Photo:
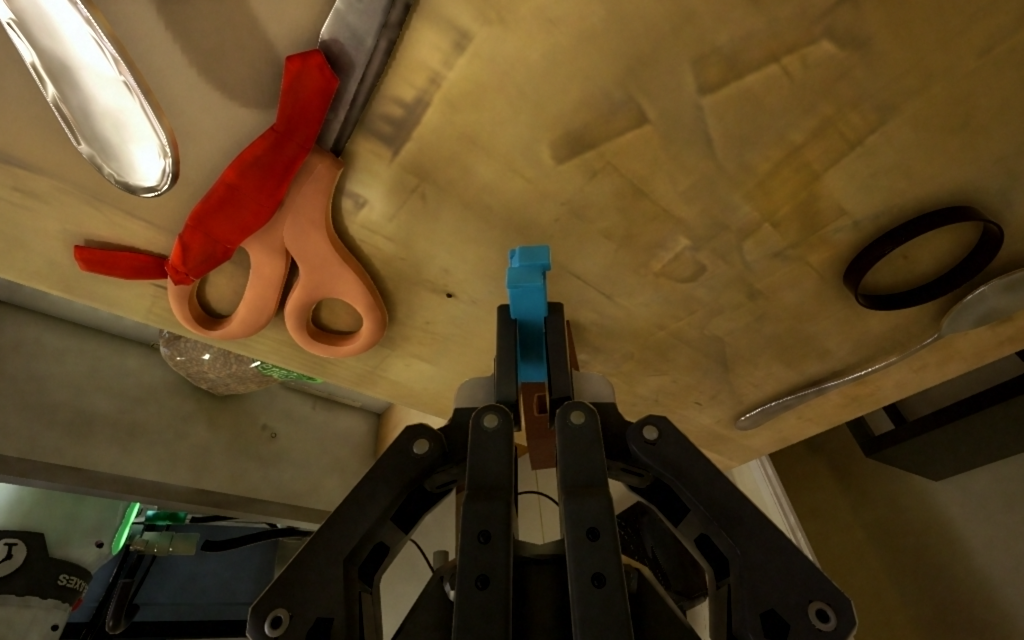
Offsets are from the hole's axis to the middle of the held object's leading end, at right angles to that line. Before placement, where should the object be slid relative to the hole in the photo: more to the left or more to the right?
It should be slid more to the right.
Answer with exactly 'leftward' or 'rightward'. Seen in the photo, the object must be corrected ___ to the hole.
rightward
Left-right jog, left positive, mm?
-5 mm
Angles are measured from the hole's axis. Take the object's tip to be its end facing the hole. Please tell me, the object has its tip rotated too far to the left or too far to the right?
Too far to the left.
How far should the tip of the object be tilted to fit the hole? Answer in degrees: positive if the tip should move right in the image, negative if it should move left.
+2°
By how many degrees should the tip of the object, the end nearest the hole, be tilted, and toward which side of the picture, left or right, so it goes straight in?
2° to the right
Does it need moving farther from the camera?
Yes.
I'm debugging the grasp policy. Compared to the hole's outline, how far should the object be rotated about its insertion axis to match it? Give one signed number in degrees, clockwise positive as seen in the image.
-6°
